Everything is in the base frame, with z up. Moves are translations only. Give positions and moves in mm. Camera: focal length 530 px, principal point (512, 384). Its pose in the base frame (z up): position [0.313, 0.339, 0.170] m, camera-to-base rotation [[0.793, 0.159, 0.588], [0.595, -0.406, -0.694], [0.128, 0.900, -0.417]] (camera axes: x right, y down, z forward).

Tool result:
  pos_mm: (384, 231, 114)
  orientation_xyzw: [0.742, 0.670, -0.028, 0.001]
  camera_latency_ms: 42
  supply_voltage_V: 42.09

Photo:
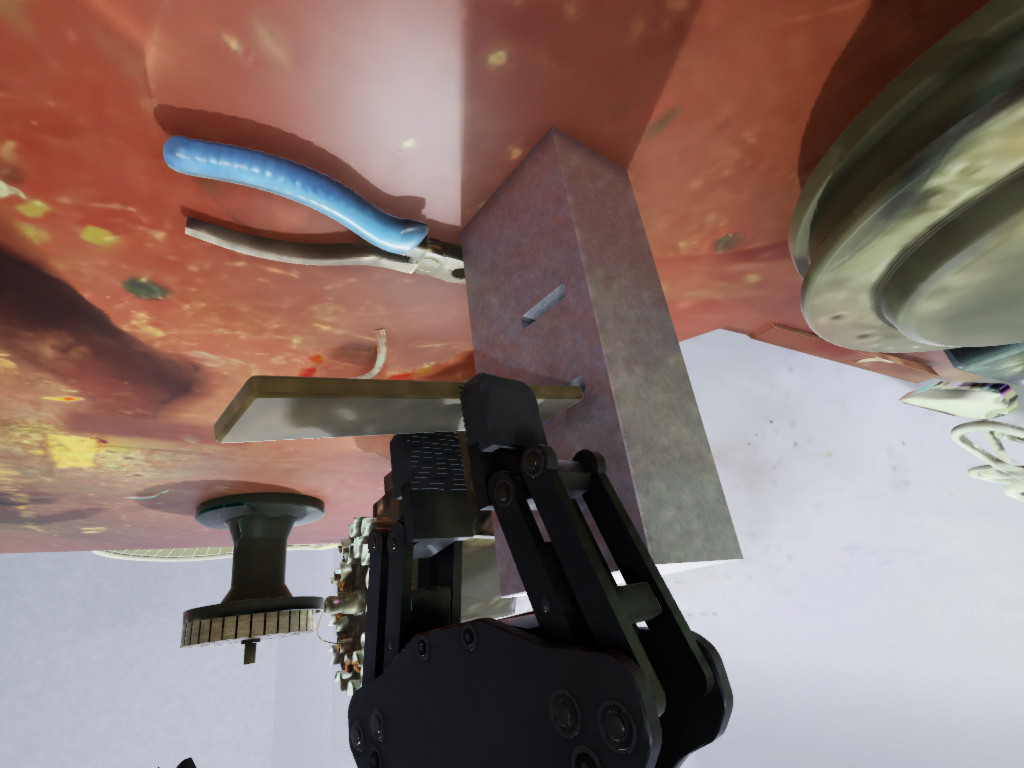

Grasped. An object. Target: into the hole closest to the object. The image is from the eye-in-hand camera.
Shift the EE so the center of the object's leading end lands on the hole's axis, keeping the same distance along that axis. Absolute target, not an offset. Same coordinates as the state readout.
(384, 229, 109)
